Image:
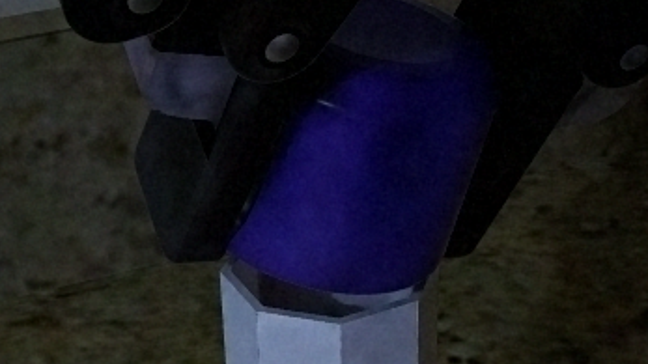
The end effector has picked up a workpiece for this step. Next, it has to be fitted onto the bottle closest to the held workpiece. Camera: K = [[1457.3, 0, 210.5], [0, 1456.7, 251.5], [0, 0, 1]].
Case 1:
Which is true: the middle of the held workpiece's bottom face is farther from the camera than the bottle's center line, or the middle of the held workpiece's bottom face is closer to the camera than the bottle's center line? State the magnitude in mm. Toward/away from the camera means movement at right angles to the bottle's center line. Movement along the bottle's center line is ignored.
0.6 mm closer

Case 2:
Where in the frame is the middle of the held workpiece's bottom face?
(317, 227)

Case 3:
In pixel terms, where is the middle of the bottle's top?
(328, 263)

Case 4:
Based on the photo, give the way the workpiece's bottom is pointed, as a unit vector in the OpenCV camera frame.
[-0.19, 0.84, 0.51]

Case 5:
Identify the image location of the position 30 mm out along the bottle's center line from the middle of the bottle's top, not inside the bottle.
(324, 72)

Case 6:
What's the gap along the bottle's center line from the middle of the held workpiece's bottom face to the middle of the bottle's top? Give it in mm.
6.4 mm

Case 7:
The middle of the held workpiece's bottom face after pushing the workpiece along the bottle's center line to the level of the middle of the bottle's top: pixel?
(318, 266)
